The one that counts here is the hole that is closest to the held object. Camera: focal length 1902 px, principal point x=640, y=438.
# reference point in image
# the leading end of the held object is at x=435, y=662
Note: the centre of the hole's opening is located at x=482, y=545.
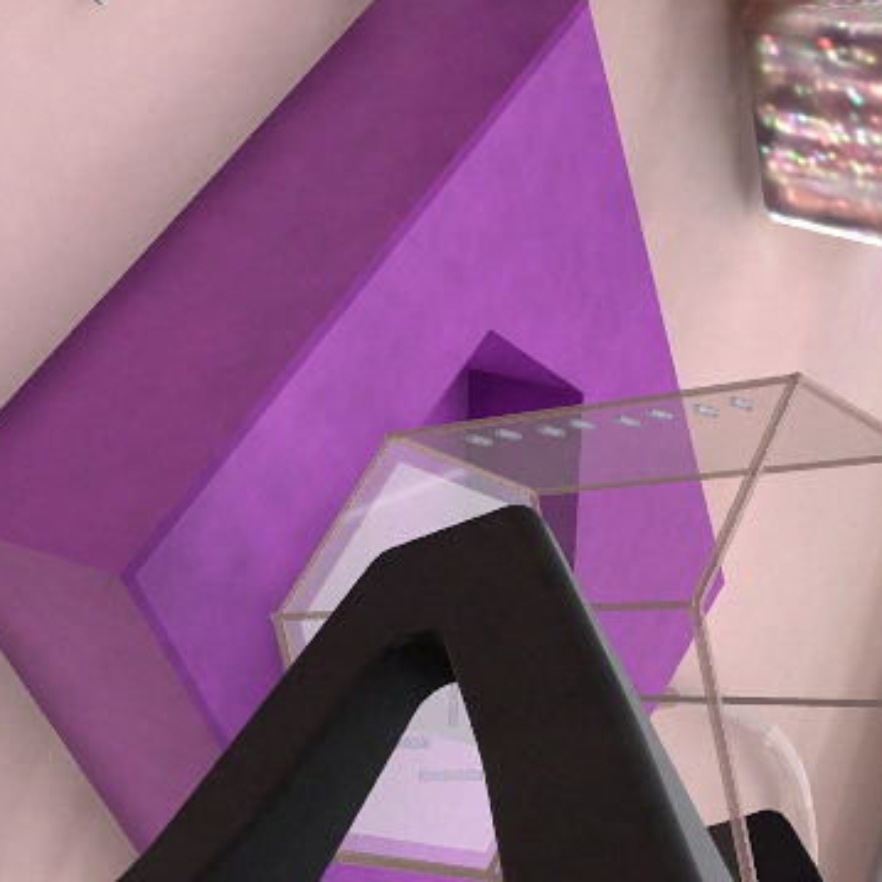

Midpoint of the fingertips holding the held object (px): x=595, y=696
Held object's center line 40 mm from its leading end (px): x=815, y=662
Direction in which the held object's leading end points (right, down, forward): [-0.83, 0.06, 0.55]
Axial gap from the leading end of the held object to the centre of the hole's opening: 7.1 mm
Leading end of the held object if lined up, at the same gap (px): x=542, y=561
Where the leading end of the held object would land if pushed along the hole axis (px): x=372, y=643
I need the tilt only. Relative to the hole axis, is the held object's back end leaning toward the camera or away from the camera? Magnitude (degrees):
Toward, 11°
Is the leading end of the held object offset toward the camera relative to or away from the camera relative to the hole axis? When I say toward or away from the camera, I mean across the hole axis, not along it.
Toward
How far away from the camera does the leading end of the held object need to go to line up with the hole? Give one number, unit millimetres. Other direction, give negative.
15.4
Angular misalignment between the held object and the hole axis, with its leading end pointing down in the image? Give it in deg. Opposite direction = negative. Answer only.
13
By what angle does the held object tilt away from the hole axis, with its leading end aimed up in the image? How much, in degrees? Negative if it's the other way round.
-13
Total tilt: 17°
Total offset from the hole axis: 19.6 mm
